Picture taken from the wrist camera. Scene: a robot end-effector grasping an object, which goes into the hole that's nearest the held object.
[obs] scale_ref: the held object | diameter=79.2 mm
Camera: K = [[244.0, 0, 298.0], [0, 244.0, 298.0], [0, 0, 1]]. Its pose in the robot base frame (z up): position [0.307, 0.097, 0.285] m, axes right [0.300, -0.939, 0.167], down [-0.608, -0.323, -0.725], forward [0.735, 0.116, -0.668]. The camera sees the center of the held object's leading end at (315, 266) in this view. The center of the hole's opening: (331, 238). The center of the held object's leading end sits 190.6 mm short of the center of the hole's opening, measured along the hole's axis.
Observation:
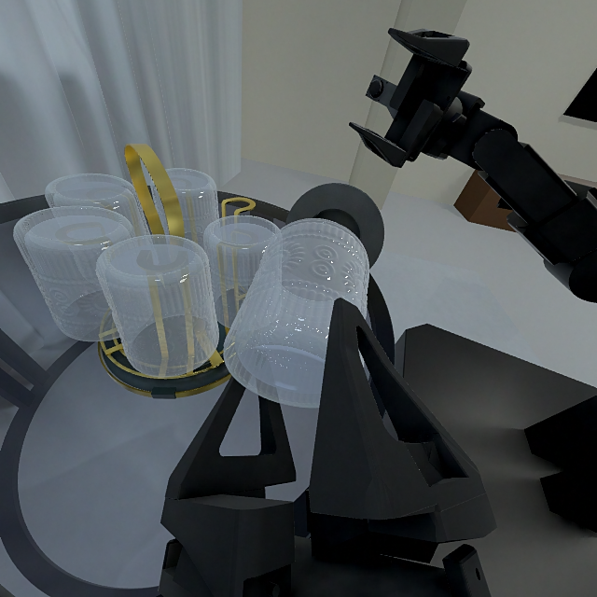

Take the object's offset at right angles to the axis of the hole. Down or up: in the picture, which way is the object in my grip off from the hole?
up
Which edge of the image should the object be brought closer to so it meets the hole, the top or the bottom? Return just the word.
bottom
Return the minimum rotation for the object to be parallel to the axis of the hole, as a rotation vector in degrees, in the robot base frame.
[-2, 18, -7]
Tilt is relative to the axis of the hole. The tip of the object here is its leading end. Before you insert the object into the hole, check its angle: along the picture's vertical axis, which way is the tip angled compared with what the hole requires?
Up
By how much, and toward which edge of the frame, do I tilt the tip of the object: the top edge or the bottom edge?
19° toward the bottom edge
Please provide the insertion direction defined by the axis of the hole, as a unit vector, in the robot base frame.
[0.96, 0.00, -0.27]
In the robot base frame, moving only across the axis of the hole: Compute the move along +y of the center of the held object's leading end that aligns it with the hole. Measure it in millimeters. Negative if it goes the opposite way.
7
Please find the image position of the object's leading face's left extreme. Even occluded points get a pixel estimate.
(267, 263)
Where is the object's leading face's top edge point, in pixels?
(314, 217)
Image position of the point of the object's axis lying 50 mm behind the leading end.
(304, 312)
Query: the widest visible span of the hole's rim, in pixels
56 px
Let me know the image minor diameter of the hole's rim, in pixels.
55 px
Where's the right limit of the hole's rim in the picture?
(360, 239)
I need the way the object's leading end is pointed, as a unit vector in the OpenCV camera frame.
[0.19, -0.68, 0.71]
